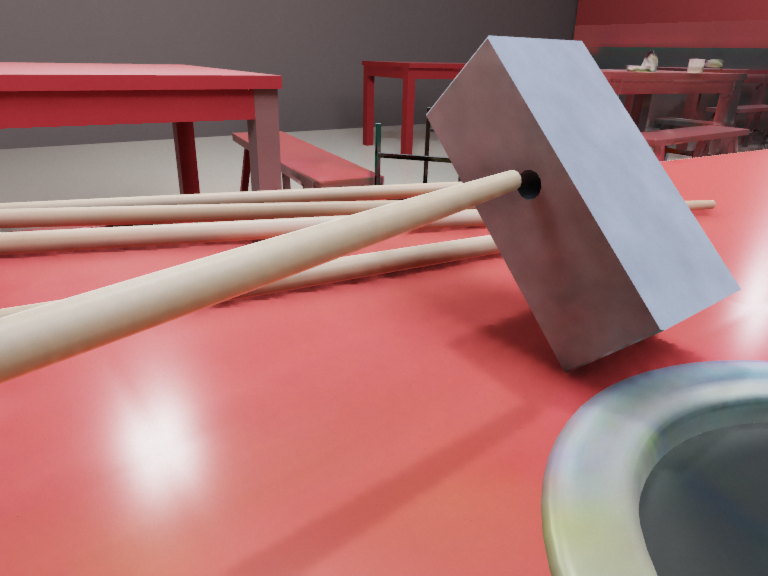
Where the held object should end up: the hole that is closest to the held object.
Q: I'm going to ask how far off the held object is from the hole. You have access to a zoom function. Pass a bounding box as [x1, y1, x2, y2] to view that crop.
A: [370, 60, 590, 280]
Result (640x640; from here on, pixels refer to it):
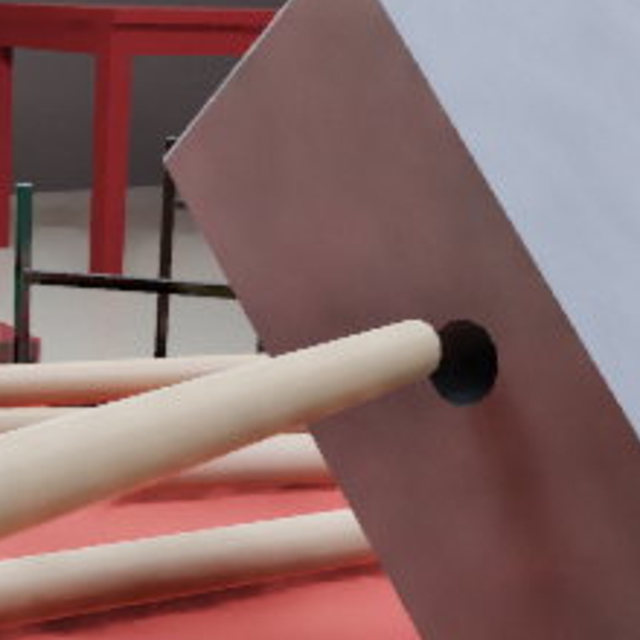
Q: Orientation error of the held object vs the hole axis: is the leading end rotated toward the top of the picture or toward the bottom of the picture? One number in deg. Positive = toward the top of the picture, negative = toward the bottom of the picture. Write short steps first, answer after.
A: Leading end at [420, 347]
30 mm back along its center line: [130, 444]
If it were straight, that would be at [104, 400]
The difference has a component of 47.5 px toward the bottom of the picture
At about 16.5 px/mm, that's 47.5 / 16.5 = 2.9 mm
Its back end leans asin(2.9 / 30) = 6° that way, so its leading end points toward the top of the picture
Final answer: 6
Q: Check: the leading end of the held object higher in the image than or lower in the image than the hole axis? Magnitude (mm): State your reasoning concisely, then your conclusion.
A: Leading end at [420, 347], hole at [462, 363]
Gap along the axis ≈ 5.8 mm
Pushed straight in, it lands at [471, 339]
Its miss has a component of 22.3 px toward the top of the picture
Scale that way ≈ 13.6 px/mm
Offset = 22.3 / 13.6 = 1.6 mm
Final answer: higher, 1.6 mm
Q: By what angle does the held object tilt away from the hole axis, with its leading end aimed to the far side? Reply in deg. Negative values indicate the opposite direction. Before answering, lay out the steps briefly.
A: Leading end at [420, 347]
30 mm back along its center line: [130, 444]
If it were straight, that would be at [104, 400]
The difference has a component of 15.8 px to the near side
At about 10.6 px/mm, that's 15.8 / 10.6 = 1.5 mm
Its back end leans asin(1.5 / 30) = 3° that way, so its leading end points to the far side
Final answer: 3
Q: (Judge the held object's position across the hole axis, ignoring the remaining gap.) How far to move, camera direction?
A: 1.1 mm away from the camera.
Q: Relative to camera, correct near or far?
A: Far
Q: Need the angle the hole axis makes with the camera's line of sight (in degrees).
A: 38°
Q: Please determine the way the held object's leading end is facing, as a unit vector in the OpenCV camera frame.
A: [0.73, -0.31, 0.61]
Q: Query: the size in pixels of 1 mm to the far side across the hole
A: 10.9
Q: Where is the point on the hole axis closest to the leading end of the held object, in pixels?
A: [411, 372]
